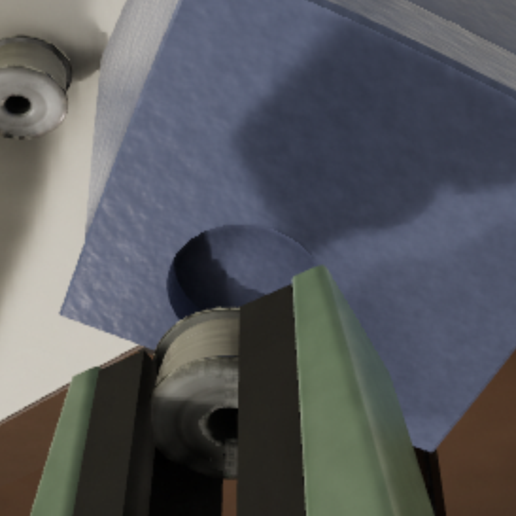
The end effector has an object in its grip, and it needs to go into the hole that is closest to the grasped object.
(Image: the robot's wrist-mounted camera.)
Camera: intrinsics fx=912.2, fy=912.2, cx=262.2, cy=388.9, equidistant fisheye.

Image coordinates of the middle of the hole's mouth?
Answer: [245, 291]

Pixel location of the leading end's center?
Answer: [231, 366]

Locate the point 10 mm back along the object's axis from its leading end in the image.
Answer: [229, 416]

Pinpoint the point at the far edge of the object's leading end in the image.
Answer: [223, 423]

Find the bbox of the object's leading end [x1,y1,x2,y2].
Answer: [152, 303, 309, 423]

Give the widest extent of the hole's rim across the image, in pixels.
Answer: 158 px

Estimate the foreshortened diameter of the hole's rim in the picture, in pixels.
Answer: 127 px

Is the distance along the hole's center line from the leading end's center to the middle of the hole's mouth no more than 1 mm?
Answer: no

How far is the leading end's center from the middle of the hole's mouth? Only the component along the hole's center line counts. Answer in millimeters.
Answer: 20.4 mm

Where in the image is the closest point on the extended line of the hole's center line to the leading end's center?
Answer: [232, 376]

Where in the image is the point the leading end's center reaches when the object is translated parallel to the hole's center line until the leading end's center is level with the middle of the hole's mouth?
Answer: [244, 282]

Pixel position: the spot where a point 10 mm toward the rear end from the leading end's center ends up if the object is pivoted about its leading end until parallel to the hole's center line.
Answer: [223, 416]

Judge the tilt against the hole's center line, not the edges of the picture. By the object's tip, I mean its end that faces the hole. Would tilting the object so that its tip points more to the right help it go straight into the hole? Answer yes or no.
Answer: yes

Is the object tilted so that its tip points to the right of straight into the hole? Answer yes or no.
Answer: no

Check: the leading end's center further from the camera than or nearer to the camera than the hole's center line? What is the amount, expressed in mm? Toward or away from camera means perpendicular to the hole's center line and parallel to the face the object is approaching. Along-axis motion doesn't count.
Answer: nearer, 1.8 mm

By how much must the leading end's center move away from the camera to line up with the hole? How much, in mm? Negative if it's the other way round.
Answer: +1.8
